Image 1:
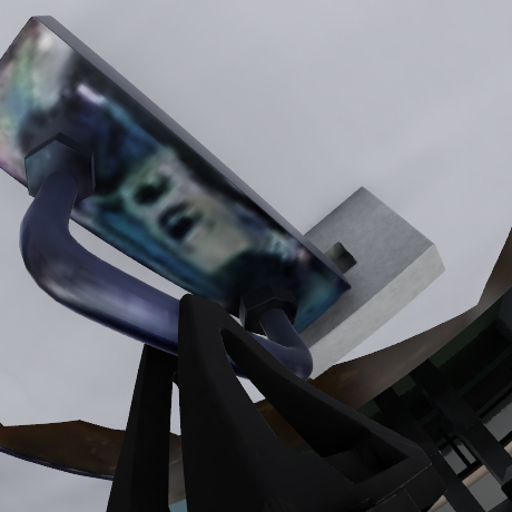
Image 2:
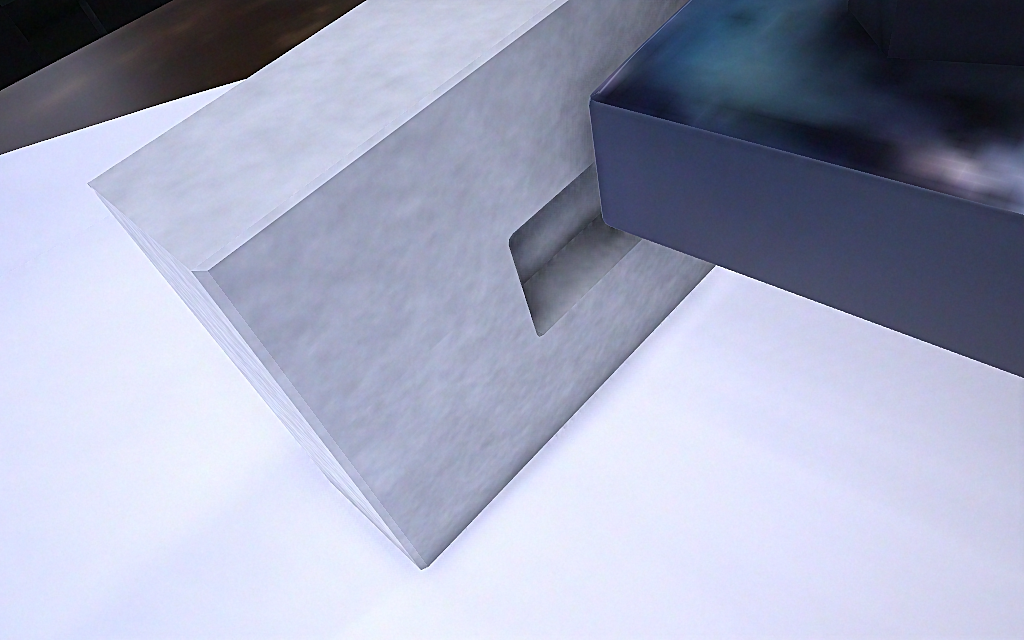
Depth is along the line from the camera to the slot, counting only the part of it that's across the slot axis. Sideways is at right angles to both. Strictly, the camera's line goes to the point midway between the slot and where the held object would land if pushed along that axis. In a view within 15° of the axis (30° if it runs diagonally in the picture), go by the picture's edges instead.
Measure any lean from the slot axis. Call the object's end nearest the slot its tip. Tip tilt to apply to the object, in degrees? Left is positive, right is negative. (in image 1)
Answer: +7°

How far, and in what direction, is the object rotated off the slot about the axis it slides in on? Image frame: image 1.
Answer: 3 degrees clockwise

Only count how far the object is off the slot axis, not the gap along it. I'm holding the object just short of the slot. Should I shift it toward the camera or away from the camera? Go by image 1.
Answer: I should shift it away from the camera.

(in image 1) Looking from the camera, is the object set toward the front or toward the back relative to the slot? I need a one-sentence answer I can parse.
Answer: It is set toward the front.

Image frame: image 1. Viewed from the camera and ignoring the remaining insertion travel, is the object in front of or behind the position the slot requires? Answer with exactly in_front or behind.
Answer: in_front
